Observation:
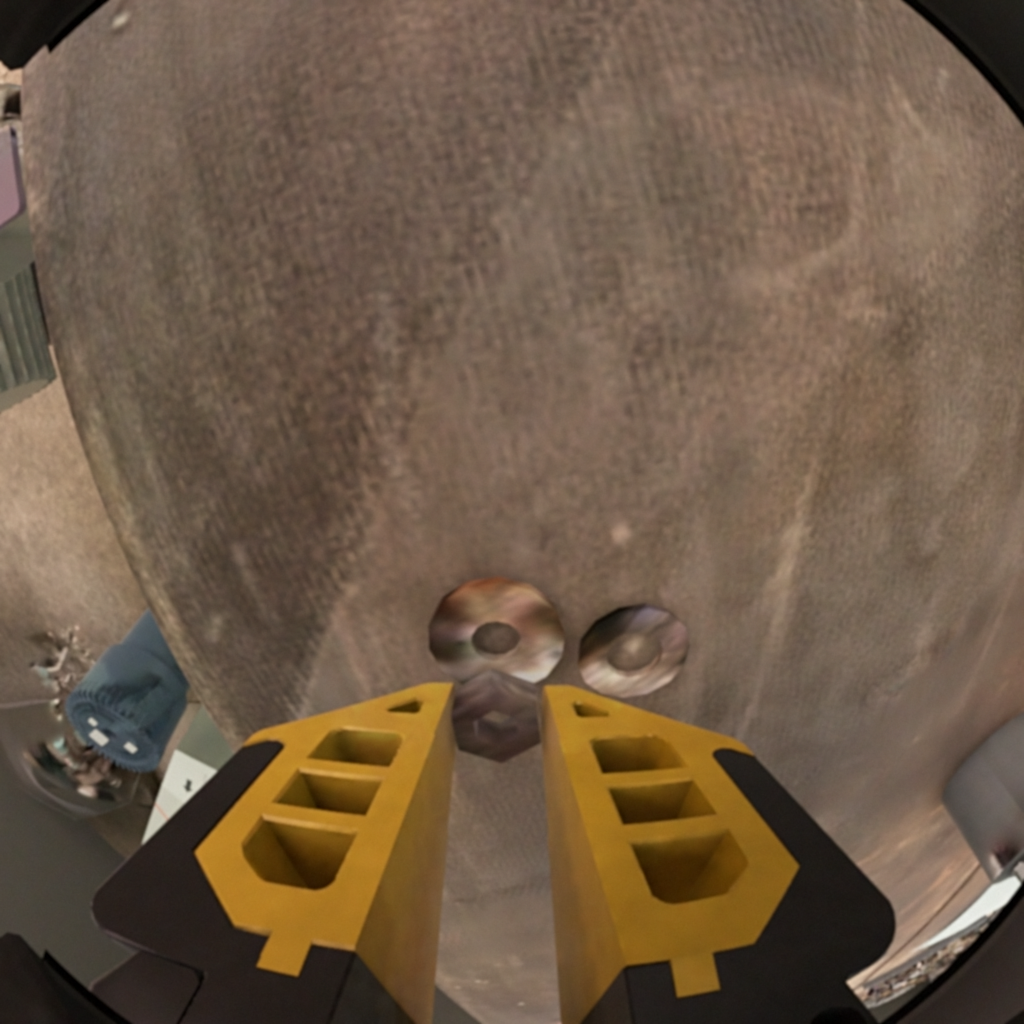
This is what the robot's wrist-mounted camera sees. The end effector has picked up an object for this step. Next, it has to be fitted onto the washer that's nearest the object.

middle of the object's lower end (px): (496, 705)
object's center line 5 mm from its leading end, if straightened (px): (497, 724)
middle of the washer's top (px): (496, 641)
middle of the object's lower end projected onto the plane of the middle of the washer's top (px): (496, 643)
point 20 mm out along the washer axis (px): (496, 705)

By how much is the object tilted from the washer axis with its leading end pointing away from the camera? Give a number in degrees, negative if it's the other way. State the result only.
5.0

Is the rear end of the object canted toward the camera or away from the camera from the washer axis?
toward
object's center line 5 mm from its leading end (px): (496, 722)
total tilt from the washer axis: 5.2 degrees
